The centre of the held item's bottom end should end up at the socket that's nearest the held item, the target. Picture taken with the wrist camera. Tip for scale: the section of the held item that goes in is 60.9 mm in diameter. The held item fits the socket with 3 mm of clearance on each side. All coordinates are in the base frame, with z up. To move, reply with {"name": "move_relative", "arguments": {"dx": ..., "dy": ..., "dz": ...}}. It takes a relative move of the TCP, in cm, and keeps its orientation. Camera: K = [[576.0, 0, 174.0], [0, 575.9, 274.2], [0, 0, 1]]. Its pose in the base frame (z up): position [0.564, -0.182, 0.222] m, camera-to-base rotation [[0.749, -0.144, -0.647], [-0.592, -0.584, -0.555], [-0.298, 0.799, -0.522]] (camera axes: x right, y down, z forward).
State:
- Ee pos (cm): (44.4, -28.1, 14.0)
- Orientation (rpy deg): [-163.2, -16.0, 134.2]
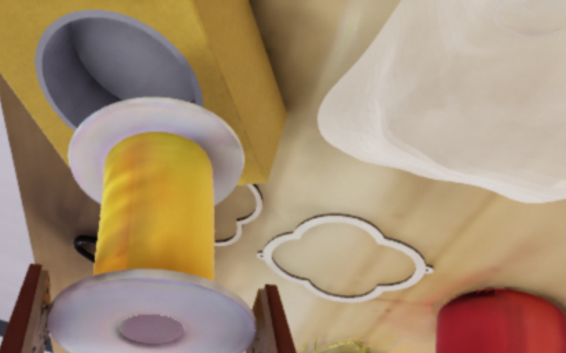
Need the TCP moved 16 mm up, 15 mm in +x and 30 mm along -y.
{"name": "move_relative", "arguments": {"dx": 1.5, "dy": -3.0, "dz": 1.6}}
